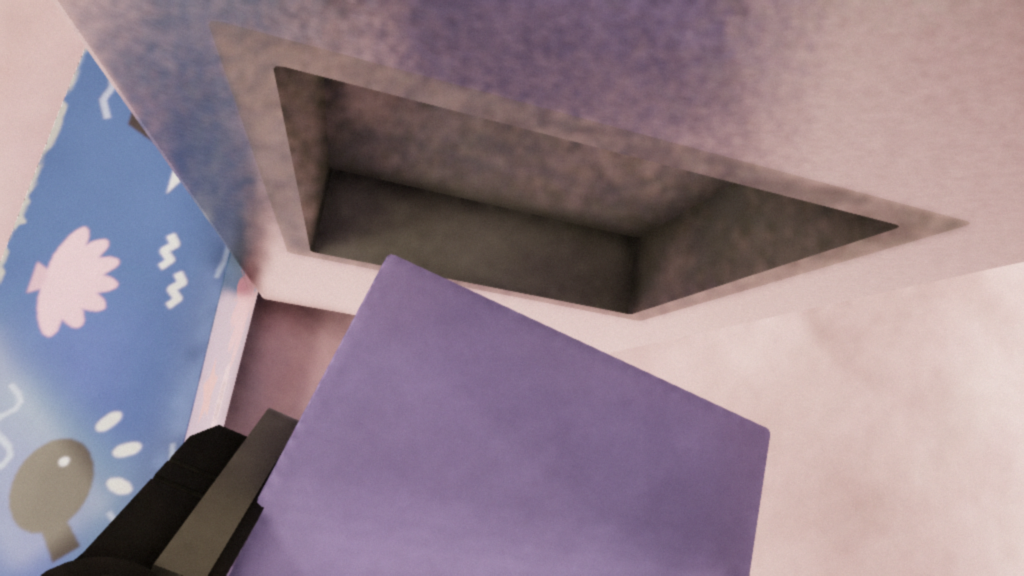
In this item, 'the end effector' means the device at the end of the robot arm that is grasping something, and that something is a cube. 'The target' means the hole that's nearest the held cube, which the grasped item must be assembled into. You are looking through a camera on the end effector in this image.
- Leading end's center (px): [517, 387]
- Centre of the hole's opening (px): [529, 242]
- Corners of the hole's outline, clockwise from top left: [272, 63], [902, 226], [634, 315], [310, 251]
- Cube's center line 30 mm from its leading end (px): [466, 536]
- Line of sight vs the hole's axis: 72.5°
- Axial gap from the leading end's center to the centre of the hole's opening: 21.4 mm
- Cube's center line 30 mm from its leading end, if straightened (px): [496, 542]
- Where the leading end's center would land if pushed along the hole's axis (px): [530, 286]
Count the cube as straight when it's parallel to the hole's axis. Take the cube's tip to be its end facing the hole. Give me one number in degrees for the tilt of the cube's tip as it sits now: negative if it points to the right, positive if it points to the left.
-10.6°
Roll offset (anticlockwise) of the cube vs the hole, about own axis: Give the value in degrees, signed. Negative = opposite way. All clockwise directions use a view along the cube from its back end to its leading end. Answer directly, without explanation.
-2.5
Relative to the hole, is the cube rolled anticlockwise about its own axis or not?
No
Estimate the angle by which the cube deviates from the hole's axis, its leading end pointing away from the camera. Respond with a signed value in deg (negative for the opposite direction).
13.8
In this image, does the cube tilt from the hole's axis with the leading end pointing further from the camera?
Yes
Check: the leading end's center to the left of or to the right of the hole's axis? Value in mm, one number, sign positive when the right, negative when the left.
1.4
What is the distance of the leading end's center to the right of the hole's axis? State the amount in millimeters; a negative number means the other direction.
1.4
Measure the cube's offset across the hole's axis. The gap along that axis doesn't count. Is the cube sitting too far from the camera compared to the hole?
Yes
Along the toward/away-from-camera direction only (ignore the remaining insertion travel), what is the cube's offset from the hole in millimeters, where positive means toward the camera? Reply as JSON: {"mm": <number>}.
{"mm": -31.0}
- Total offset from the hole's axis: 31.0 mm
